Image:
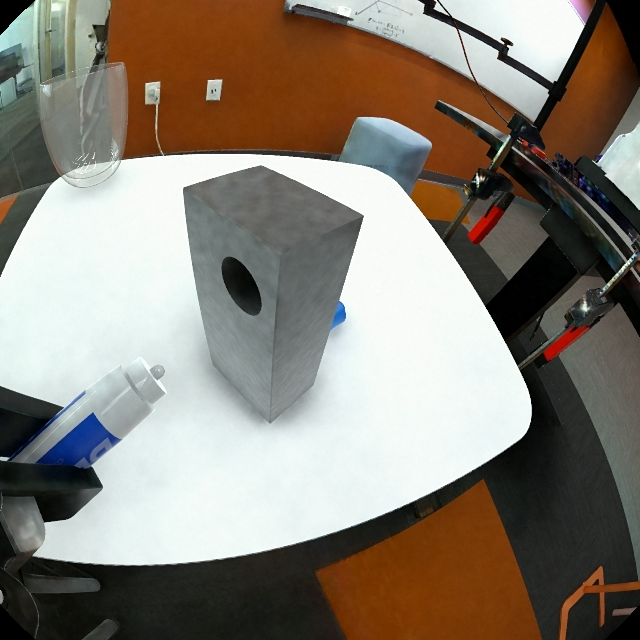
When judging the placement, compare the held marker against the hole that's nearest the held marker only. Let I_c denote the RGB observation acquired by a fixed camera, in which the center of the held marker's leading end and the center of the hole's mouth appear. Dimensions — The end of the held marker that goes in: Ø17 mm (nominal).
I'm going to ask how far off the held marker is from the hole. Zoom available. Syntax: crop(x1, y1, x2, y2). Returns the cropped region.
crop(0, 180, 320, 500)
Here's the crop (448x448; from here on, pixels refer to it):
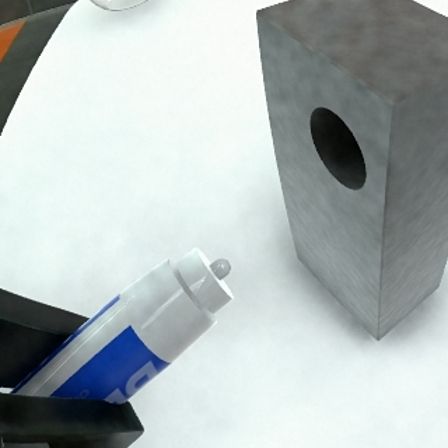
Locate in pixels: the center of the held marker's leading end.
(229, 262)
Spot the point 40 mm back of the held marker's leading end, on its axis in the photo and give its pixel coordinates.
(90, 375)
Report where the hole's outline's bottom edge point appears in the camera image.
(359, 189)
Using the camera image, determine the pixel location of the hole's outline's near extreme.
(354, 136)
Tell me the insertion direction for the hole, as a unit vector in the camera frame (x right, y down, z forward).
[0.65, -0.50, 0.57]
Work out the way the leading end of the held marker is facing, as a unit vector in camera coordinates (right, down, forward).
[0.70, -0.56, 0.45]
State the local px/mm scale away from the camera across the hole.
2.2
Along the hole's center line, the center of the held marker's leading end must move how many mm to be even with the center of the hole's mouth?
28.9 mm
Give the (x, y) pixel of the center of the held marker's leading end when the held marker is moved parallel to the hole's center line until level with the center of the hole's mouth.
(339, 189)
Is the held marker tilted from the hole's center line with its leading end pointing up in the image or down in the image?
up
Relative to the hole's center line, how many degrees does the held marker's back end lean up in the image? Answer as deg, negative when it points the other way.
-3
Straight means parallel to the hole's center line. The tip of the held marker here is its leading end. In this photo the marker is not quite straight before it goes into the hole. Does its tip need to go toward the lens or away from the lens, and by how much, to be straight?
Away from the lens, 8°
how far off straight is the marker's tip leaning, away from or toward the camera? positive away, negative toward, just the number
-8°
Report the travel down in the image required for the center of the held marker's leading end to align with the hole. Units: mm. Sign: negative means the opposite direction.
-7.5
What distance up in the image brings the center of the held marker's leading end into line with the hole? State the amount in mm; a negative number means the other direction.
7.5
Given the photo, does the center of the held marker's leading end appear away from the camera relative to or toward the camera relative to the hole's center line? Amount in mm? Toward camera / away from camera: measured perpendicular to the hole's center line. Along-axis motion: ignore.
away, 8.9 mm
